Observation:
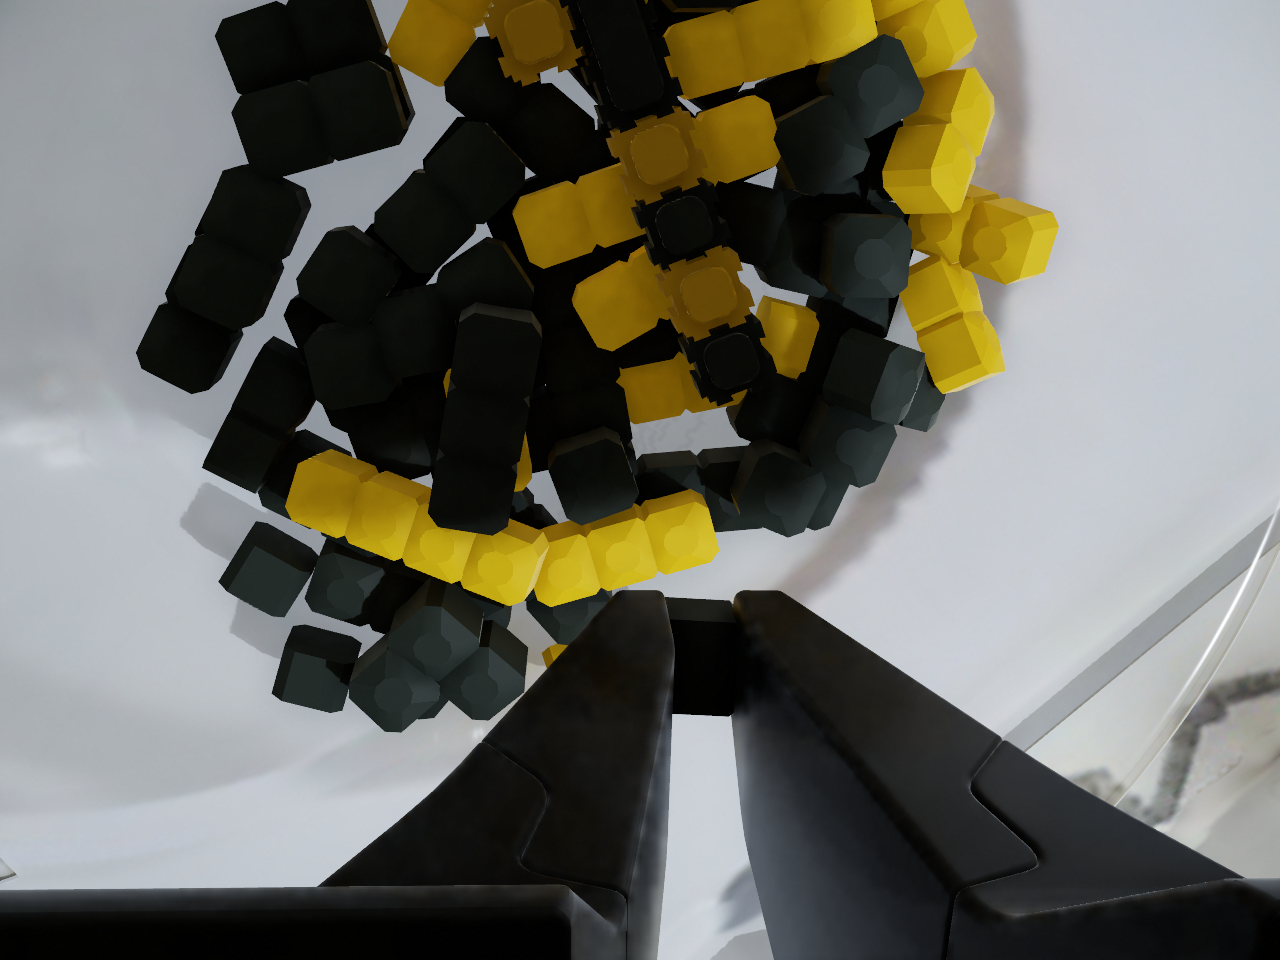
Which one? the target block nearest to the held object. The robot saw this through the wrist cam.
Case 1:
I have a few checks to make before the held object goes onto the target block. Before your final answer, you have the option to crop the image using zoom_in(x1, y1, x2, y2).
zoom_in(480, 330, 940, 790)
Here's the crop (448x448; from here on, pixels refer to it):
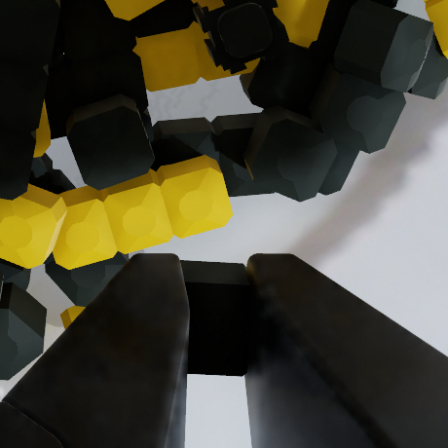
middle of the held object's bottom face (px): [207, 305]
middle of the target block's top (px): [140, 221]
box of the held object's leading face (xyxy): [159, 259, 257, 350]
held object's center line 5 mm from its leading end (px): [212, 324]
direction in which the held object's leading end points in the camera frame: [-0.04, -0.21, 0.98]
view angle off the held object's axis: 20 degrees
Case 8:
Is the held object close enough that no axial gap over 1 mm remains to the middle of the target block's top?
no
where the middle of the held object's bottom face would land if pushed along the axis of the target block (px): [176, 207]
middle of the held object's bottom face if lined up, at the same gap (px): [163, 322]
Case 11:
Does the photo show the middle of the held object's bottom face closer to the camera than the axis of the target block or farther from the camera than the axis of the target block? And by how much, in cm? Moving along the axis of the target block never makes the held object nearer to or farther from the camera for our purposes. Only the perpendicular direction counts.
0.0 cm
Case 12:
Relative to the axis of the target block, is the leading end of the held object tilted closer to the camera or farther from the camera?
farther
